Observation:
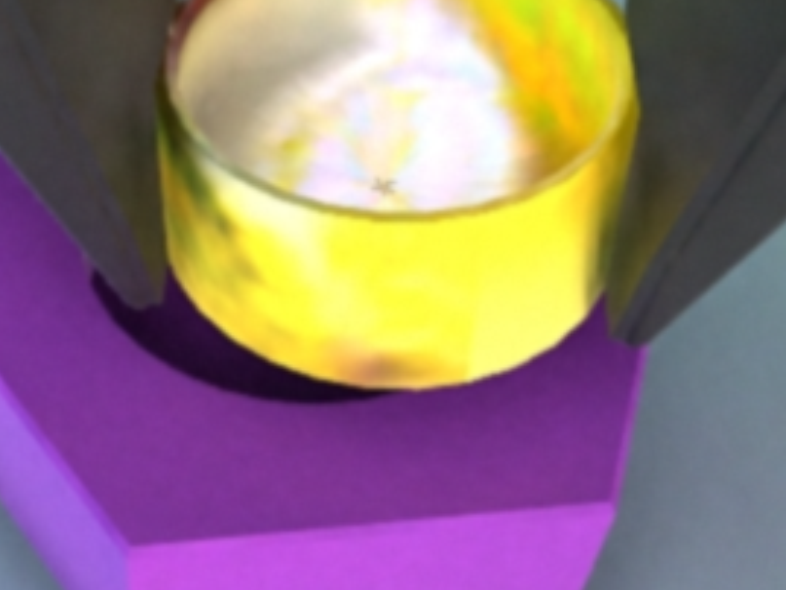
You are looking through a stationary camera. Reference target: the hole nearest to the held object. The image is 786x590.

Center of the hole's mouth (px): (296, 226)
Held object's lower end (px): (381, 209)
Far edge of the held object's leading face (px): (393, 65)
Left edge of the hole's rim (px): (85, 200)
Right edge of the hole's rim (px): (518, 254)
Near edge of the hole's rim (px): (269, 400)
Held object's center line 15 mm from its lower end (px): (389, 79)
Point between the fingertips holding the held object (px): (367, 257)
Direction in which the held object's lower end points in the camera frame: [0.10, 0.71, 0.70]
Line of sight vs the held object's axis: 43°
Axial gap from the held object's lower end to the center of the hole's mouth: 5.8 mm
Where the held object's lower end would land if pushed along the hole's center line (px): (374, 255)
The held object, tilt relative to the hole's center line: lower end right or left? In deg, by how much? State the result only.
Right, 4°
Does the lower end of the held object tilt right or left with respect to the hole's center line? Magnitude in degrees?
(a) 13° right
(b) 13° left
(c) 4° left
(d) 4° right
d
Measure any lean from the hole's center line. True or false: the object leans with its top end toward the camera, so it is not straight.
True
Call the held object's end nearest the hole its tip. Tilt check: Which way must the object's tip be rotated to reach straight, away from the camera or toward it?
The tip must be rotated 4° toward the camera.
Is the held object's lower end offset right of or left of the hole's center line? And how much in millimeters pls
Right, 7.4 mm
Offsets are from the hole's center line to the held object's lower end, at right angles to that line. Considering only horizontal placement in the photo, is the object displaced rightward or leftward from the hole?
It's displaced rightward.
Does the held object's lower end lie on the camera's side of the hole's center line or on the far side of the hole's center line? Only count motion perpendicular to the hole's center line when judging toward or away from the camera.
Camera's side
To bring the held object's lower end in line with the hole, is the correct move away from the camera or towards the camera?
Away
